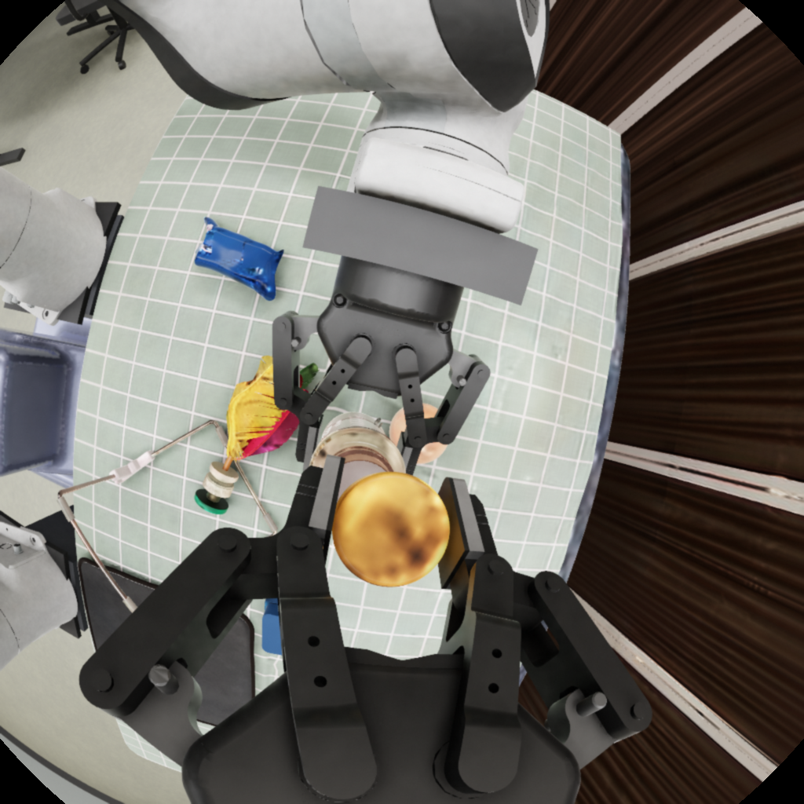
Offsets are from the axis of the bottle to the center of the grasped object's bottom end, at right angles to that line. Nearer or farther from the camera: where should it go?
nearer

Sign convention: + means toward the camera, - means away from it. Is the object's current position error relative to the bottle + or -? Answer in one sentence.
The error is -.

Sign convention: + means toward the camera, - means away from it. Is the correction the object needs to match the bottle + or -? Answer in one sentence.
The correction is +.

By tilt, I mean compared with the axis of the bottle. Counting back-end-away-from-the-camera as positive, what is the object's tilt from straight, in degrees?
-14 degrees

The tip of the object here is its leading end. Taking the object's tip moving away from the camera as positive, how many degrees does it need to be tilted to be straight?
-14°

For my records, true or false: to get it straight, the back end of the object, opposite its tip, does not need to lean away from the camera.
False

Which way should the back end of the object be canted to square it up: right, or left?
It should be canted left.

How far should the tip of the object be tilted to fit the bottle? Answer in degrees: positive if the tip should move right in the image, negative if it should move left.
+4°

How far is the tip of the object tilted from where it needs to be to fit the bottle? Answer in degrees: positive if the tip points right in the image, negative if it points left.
-4°

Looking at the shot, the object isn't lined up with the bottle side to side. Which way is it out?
Right

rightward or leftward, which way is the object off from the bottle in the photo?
rightward

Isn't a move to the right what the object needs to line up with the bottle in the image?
No
